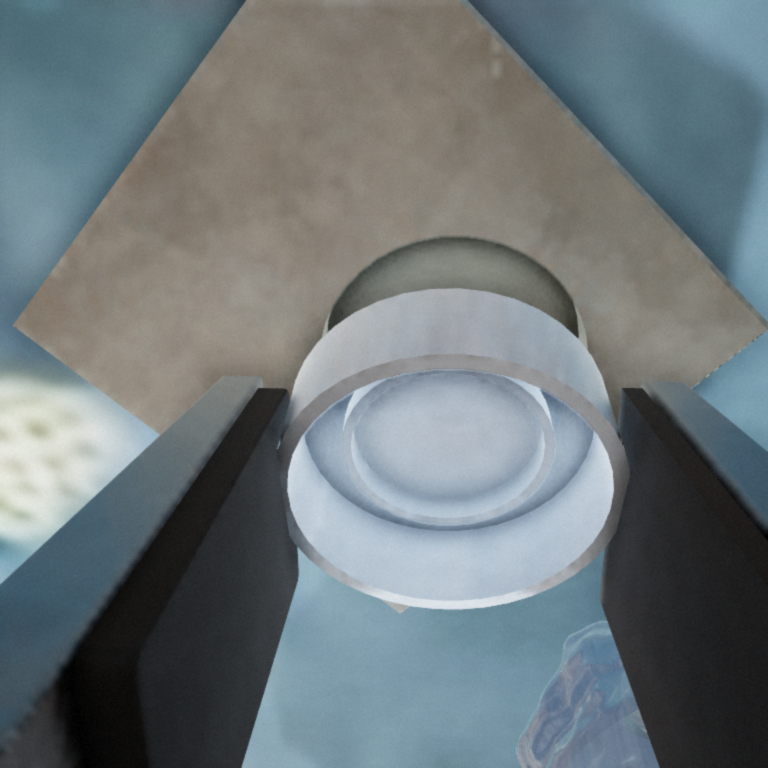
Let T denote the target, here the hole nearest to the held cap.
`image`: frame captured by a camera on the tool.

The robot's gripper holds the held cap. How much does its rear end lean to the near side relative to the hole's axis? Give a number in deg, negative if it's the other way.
-10

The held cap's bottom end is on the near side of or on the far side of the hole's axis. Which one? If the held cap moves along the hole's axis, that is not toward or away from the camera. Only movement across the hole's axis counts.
Near side

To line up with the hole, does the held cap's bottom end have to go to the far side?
Yes

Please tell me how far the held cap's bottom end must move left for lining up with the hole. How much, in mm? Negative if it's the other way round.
-1

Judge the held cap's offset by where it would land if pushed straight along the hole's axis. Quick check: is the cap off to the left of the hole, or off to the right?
It's off to the left.
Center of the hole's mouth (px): (451, 367)
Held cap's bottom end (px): (446, 420)
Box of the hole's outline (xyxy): [319, 235, 586, 478]
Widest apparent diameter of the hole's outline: 268 px
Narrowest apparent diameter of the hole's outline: 241 px
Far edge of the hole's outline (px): (454, 478)
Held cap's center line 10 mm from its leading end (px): (447, 485)
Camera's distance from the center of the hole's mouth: 9.8 cm
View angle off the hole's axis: 25°
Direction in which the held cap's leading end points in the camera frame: [0.06, -0.60, 0.80]
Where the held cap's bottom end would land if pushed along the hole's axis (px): (445, 351)
